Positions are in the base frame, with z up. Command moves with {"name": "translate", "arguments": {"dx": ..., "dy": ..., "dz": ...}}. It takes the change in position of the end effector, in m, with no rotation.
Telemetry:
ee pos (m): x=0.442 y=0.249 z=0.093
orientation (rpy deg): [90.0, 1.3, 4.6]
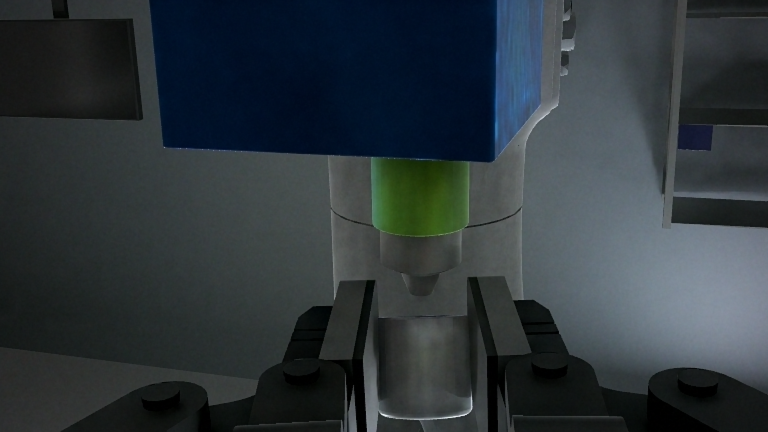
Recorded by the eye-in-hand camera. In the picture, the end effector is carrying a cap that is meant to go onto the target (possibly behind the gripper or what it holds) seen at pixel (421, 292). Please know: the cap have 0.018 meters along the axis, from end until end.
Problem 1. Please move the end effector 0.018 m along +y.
{"name": "translate", "arguments": {"dx": 0.000, "dy": 0.018, "dz": 0.000}}

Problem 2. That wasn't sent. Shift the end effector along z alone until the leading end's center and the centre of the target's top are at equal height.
{"name": "translate", "arguments": {"dx": 0.000, "dy": 0.000, "dz": -0.005}}
